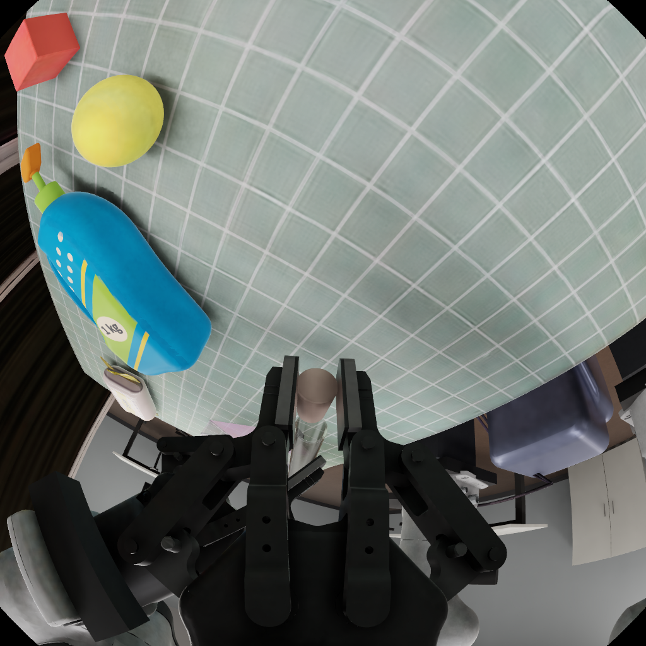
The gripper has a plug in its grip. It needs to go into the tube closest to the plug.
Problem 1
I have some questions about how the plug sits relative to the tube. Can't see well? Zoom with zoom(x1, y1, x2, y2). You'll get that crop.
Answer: zoom(260, 370, 360, 470)
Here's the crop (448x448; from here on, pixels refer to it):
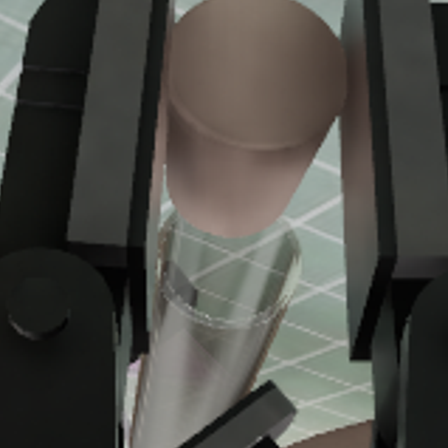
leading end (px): (228, 181)
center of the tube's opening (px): (228, 256)
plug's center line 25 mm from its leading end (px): (253, 77)
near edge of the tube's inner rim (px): (213, 316)
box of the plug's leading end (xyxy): [164, 124, 292, 239]
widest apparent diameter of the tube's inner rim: 131 px
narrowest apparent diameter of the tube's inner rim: 120 px
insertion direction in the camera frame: [-0.13, 0.65, 0.75]
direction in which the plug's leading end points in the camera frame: [-0.14, 0.68, 0.72]
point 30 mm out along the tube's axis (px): (255, 159)
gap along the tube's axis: 13.2 mm
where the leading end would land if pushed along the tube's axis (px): (219, 221)
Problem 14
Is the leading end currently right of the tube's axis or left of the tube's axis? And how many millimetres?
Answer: left, 2.3 mm
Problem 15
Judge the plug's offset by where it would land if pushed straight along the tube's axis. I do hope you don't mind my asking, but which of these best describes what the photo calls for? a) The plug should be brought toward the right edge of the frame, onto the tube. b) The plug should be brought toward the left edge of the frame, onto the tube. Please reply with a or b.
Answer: a
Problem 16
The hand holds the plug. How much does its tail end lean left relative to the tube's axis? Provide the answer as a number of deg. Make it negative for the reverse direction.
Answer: 0
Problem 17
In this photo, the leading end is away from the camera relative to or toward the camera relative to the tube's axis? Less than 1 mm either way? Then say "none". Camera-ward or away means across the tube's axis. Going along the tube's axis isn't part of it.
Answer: away
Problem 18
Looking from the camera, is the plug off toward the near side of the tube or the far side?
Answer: Far side
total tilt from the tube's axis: 2°
